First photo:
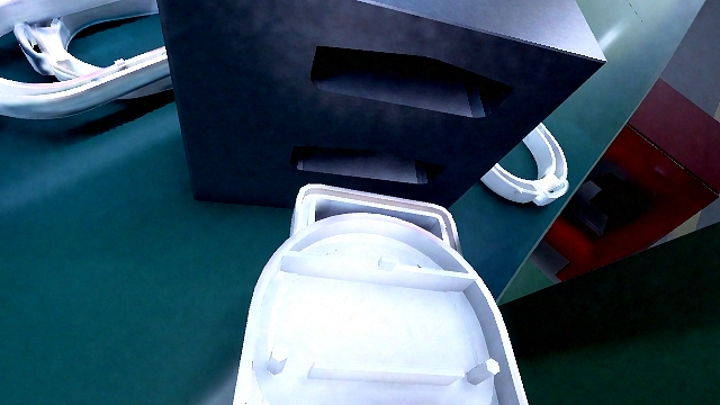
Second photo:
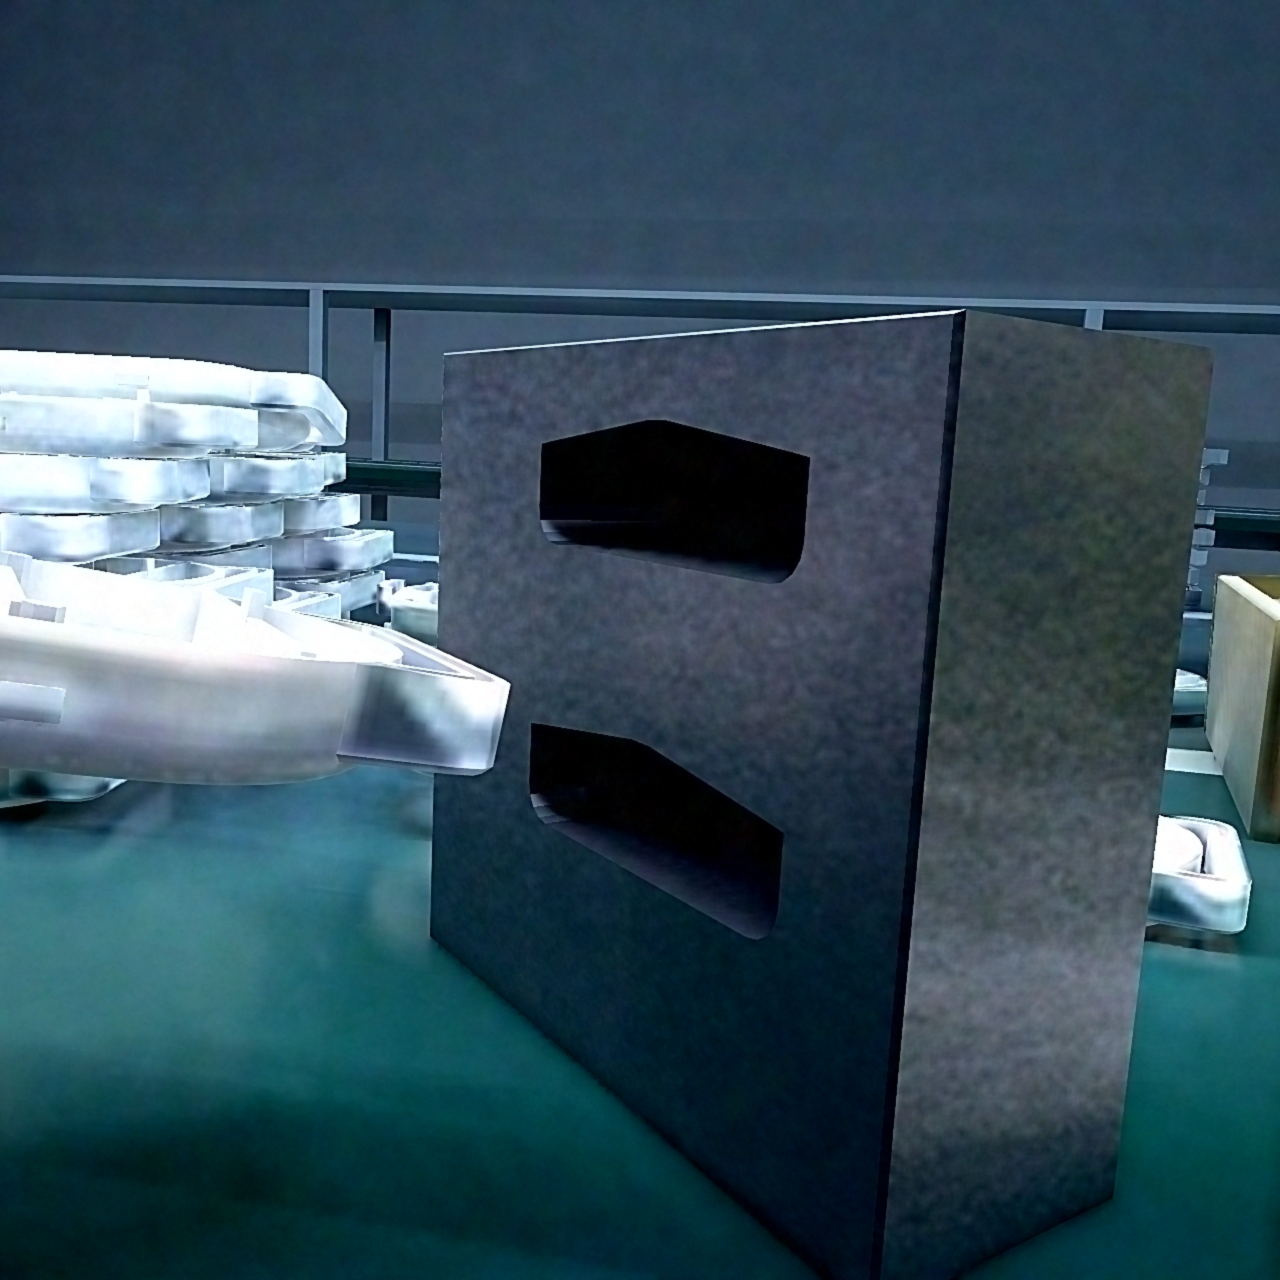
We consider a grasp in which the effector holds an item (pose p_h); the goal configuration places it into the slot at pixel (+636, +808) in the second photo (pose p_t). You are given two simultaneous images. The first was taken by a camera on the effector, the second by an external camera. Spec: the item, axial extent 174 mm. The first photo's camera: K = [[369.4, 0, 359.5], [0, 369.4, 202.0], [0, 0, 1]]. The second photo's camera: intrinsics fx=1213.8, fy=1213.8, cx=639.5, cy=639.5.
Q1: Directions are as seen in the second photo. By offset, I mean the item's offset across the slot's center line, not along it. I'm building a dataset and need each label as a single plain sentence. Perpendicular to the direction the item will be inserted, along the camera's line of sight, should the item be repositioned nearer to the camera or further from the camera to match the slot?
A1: It should be repositioned nearer to the camera.
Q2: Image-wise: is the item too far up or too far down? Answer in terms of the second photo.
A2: Too far up
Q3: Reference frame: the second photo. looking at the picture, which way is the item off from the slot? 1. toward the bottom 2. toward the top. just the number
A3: 2
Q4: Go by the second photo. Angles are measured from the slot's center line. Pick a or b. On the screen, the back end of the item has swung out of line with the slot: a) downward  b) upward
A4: b
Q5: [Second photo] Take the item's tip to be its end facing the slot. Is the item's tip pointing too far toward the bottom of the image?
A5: Yes
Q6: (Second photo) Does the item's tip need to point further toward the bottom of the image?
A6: No
